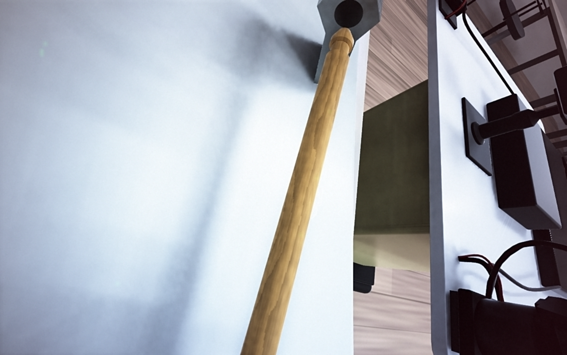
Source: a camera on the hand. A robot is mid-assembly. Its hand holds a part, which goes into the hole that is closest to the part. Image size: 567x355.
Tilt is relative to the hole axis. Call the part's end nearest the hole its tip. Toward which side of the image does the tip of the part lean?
Right
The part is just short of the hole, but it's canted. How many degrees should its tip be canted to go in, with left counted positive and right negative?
+3°
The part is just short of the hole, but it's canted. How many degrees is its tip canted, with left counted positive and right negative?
-3°
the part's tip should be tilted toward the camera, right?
no
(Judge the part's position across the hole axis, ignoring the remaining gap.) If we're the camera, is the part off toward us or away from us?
away from us
